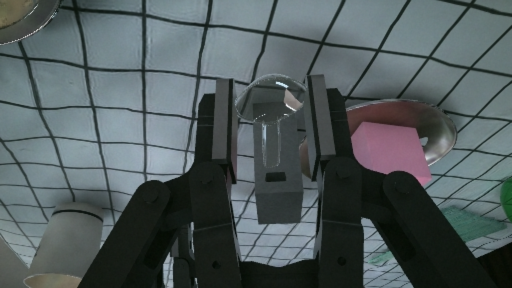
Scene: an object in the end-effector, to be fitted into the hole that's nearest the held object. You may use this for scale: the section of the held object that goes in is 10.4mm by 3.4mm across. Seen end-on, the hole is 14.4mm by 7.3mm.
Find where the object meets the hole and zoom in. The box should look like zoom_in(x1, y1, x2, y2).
zoom_in(220, 110, 320, 210)
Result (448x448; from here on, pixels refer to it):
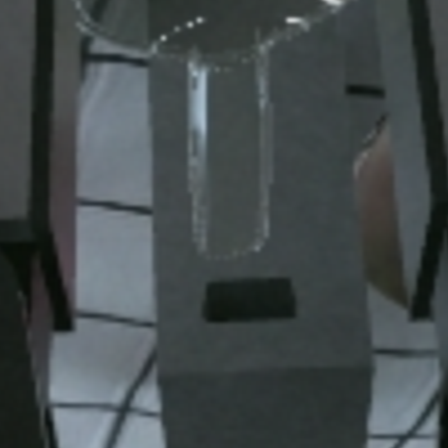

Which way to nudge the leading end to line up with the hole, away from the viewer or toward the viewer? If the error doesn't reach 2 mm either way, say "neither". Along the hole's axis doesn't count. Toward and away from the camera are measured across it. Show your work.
Leading end at (230, 249), hole at (249, 299)
Gap along the axis ≈ 5.5 mm
Pushed straight in, it lands at (231, 267)
Its miss has a component of 32.9 px away from the viewer
Scale that way ≈ 5.68 px/mm
Offset = 32.9 / 5.68 = 5.8 mm
Final answer: Toward

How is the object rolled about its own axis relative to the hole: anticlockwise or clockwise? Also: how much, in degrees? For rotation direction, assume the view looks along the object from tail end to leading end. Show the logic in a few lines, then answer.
Across its leading end, its midline runs from (206, 253) to (255, 244)
Matched to the hole, that would run from (206, 250) to (255, 247)
So it's rolled about 8° anticlockwise
Final answer: 8 degrees anticlockwise

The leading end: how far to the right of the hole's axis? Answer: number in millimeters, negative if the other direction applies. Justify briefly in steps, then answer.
Leading end at (230, 249), hole at (249, 299)
Gap along the axis ≈ 5.5 mm
Pushed straight in, it lands at (231, 267)
Its miss has a component of 17.3 px to the left
Scale that way ≈ 6.54 px/mm
Offset = 17.3 / 6.54 = 2.6 mm
Final answer: -2.6

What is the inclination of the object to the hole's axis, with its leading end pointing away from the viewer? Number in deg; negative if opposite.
15

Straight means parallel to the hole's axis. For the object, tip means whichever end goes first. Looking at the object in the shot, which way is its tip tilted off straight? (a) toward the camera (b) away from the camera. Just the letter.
b

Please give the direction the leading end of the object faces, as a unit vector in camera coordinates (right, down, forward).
[0.04, 0.32, 0.95]

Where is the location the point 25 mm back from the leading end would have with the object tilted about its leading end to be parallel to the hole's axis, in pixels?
(227, 156)

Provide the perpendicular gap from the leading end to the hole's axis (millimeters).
6.4
